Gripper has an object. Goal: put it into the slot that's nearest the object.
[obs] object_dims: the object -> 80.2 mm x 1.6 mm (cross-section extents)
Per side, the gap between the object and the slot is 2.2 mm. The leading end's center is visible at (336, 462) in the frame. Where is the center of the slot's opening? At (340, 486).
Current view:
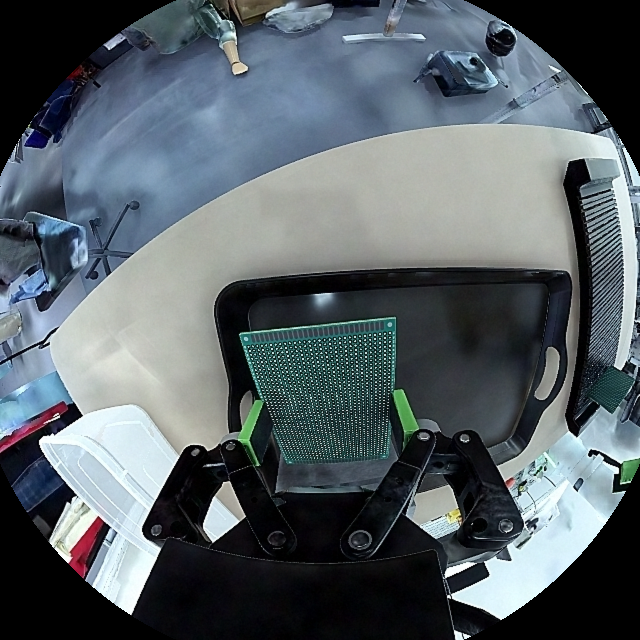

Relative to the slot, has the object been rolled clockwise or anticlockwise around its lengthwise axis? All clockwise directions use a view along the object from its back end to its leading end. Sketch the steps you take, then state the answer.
Across its leading end, its midline runs from (287, 463) to (387, 457)
Matched to the slot, that would run from (287, 466) to (386, 453)
So it's rolled about 5° clockwise
Final answer: clockwise
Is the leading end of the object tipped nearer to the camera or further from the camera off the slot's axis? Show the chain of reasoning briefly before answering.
Leading end at (336, 462)
50 mm back along its center line: (330, 422)
If it were straight, that would be at (330, 415)
The difference has a component of 6.7 px nearer to the camera
At about 0.93 px/mm, that's 6.7 / 0.93 = 7.2 mm
Its back end leans asin(7.2 / 50) = 8° that way, so its leading end points further from the camera
Final answer: further
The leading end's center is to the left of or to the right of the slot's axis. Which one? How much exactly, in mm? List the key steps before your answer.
Leading end at (336, 462), slot at (340, 486)
Gap along the axis ≈ 35.3 mm
Pushed straight in, it lands at (340, 486)
Its miss has a component of 0.2 px to the right
Scale that way ≈ 1.14 px/mm
Offset = 0.2 / 1.14 = 0.2 mm
Final answer: right, 0.2 mm
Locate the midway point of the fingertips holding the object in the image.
(329, 400)
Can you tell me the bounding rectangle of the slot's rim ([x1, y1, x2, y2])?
[292, 475, 388, 492]
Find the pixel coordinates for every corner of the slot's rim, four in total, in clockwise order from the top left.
(292, 487), (386, 475), (388, 480), (292, 492)
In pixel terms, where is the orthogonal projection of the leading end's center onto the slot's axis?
(336, 462)
